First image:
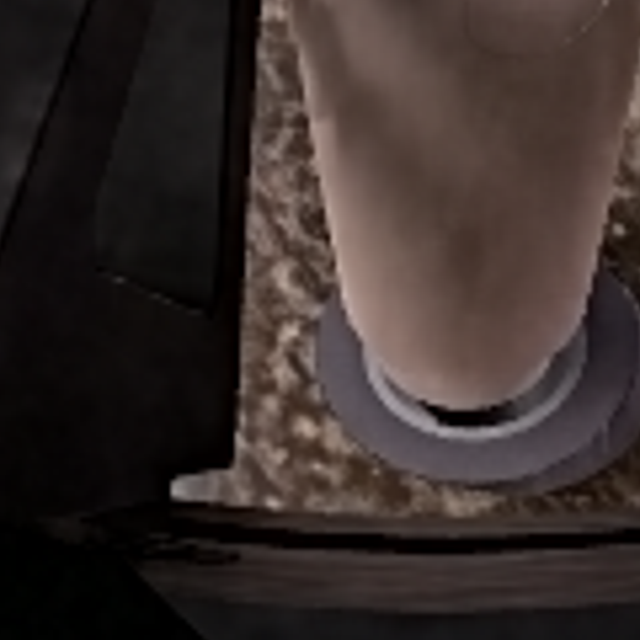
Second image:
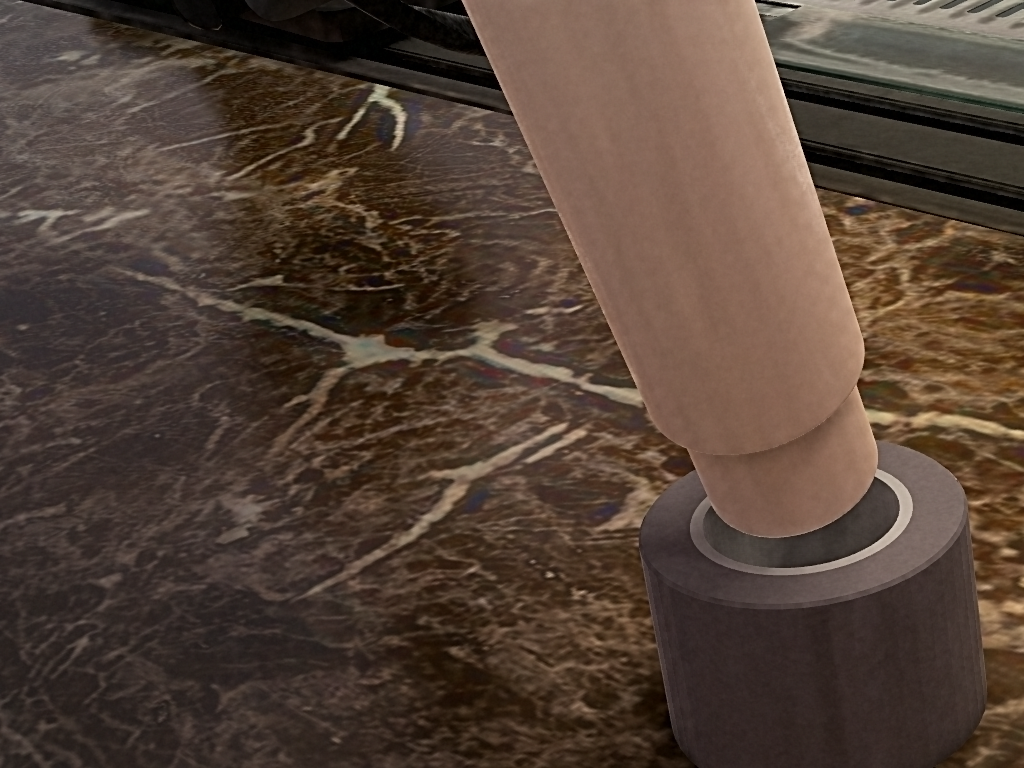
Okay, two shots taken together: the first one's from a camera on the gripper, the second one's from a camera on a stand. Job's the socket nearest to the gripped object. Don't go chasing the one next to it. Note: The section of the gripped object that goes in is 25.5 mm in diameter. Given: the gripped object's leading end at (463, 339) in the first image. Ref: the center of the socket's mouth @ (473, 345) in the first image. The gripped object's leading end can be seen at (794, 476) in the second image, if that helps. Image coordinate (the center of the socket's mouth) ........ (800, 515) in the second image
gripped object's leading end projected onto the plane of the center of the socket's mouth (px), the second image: (799, 514)
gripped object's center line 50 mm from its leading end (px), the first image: (466, 193)
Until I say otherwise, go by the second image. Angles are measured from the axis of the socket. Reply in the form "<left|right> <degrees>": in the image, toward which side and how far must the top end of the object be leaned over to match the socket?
right 9.3
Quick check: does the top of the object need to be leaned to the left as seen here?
No.
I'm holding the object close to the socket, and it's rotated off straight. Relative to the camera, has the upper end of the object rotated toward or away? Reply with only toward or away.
toward
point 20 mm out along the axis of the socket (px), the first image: (441, 323)
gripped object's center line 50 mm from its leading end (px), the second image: (693, 215)
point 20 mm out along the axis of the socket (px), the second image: (782, 394)
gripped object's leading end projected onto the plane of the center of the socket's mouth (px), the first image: (473, 346)
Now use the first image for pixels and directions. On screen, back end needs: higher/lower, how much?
Lower, 12.0°
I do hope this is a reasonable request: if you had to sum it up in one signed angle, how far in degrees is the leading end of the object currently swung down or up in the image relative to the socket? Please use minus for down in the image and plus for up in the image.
-12.0°
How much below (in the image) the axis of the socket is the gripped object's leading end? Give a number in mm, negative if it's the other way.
0.2
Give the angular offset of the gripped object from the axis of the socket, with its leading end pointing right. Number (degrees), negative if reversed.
-12.2
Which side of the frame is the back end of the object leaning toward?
Right
